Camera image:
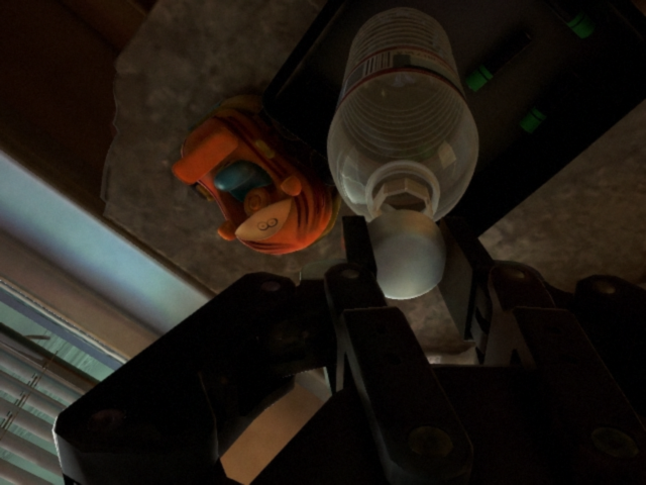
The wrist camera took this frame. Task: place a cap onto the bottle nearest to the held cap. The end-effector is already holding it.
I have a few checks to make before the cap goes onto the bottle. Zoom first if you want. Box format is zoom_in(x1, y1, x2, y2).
zoom_in(300, 140, 490, 330)
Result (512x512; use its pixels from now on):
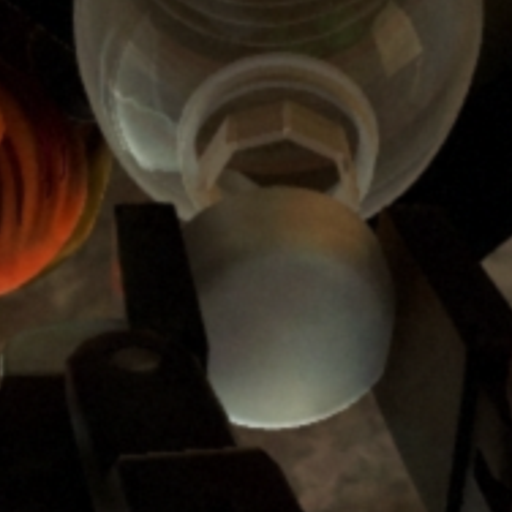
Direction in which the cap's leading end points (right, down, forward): [-0.02, -0.52, 0.85]
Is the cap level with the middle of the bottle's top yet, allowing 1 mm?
No
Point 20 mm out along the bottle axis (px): (279, 286)
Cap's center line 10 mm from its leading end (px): (282, 335)
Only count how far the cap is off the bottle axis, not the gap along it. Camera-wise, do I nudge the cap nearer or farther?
farther
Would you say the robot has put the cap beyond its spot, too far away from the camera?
No
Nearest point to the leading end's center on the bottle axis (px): (280, 323)
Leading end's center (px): (269, 287)
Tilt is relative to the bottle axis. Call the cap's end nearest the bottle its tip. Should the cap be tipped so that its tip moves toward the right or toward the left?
Its tip should move toward the right.
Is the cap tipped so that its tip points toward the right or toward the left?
Its tip points toward the left.
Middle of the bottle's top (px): (277, 199)
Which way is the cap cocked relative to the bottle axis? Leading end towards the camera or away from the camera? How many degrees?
Away, 3 degrees
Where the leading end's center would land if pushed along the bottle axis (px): (268, 165)
